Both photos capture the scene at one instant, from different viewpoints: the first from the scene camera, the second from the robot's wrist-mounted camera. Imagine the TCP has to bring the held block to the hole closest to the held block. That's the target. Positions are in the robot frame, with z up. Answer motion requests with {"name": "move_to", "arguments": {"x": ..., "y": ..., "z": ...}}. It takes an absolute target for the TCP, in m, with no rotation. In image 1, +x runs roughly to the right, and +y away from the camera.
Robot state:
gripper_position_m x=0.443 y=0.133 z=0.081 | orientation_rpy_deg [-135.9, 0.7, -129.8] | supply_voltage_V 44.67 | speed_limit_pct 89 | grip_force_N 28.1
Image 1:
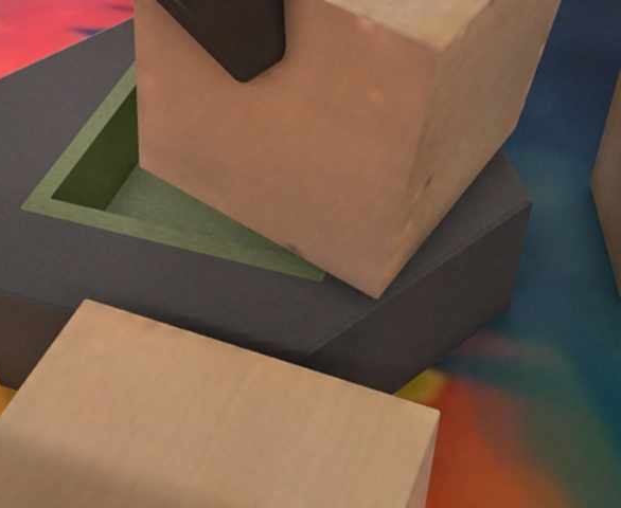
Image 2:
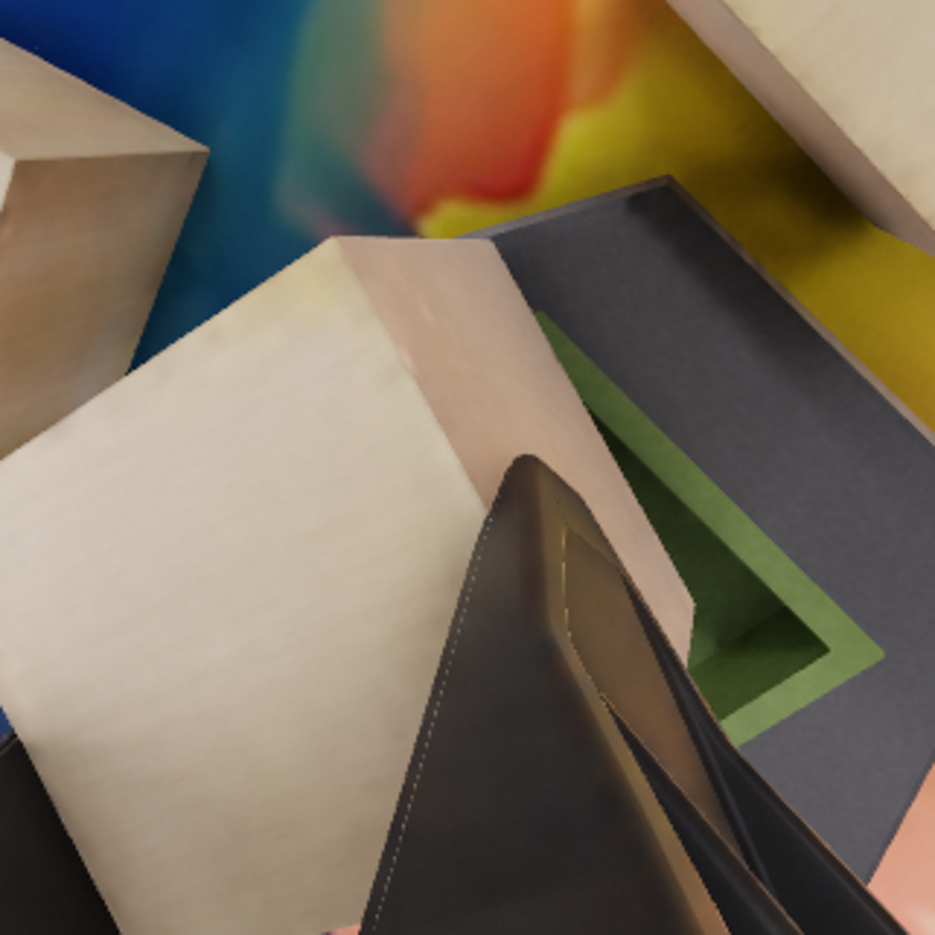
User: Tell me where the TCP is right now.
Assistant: x=0.443 y=0.133 z=0.081
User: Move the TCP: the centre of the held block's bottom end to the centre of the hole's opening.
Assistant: {"name": "move_to", "arguments": {"x": 0.421, "y": 0.145, "z": 0.076}}
